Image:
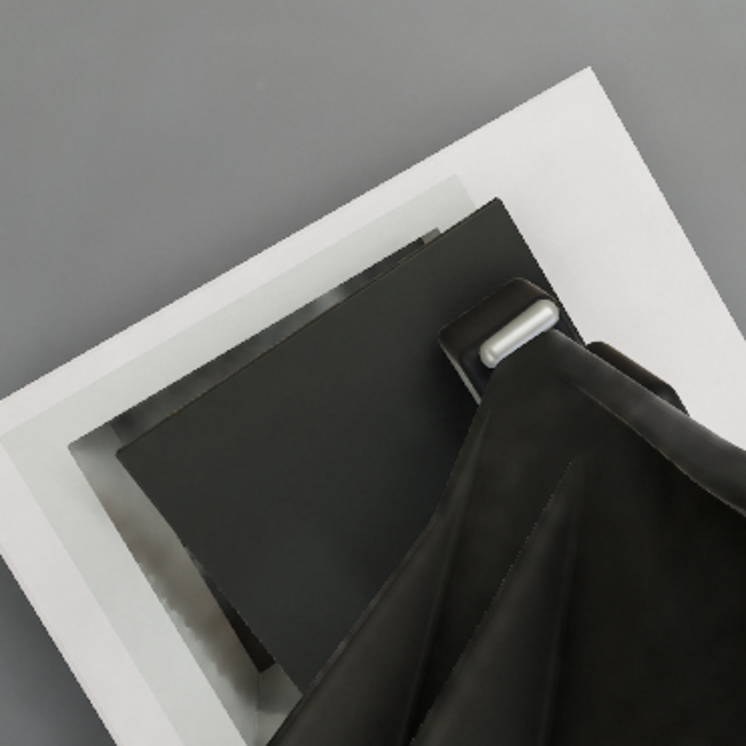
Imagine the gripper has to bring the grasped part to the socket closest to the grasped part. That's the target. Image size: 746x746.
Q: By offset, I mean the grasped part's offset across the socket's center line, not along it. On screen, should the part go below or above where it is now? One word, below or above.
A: below
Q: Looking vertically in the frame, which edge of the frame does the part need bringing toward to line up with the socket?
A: The bottom edge
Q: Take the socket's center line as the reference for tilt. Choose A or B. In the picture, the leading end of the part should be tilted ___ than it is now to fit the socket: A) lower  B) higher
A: A
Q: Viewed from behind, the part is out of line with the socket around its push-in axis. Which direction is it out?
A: Counterclockwise
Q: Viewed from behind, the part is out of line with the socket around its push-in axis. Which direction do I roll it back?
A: Clockwise
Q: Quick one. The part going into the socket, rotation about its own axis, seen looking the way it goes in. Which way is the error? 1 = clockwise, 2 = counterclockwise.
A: 2
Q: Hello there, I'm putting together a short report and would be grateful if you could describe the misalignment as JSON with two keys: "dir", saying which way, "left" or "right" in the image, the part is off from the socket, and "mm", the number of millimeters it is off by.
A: {"dir": "right", "mm": 10}
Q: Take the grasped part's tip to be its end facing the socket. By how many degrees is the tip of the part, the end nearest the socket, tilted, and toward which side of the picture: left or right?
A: 7° to the left
